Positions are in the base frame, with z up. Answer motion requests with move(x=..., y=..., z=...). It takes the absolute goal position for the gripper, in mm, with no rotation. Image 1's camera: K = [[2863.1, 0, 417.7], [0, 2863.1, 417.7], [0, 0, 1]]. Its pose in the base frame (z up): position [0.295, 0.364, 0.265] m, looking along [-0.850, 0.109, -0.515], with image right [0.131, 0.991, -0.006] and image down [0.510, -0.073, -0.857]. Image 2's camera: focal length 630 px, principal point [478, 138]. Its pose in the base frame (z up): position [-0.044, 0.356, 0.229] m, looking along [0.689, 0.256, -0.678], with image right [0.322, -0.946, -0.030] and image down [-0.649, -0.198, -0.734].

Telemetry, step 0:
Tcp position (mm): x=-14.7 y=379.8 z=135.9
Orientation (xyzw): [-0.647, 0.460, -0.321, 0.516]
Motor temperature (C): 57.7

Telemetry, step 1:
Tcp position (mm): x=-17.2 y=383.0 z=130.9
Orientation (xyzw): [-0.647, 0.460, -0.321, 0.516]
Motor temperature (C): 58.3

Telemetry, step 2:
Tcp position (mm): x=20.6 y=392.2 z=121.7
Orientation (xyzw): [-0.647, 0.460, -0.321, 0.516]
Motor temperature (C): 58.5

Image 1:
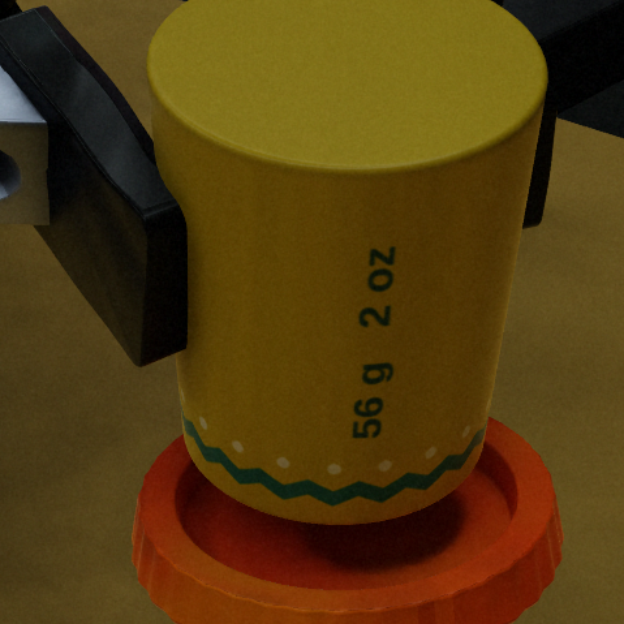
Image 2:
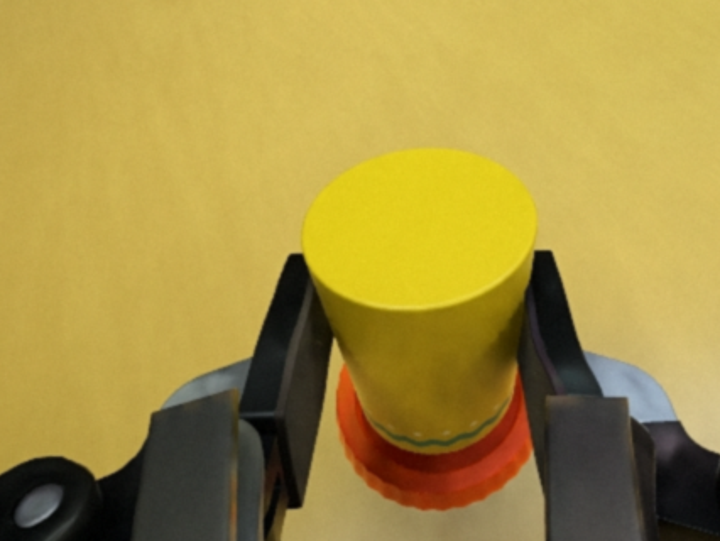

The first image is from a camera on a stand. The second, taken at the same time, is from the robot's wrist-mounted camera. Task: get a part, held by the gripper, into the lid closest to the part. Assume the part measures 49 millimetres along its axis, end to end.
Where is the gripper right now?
x=20.6 y=392.2 z=121.7

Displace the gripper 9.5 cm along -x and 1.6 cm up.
move(x=-74.4, y=392.2, z=137.7)

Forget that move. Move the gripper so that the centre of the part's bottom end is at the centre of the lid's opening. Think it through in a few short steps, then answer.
Now at x=20.6 y=392.2 z=121.7
Move by x=2.3 y=1.1 z=-6.9
x: 20.6 + 2.3 = 22.9
y: 392.2 + 1.1 = 393.3
z: 121.7 - 6.9 = 114.8
=> move(x=22.9, y=393.3, z=114.8)
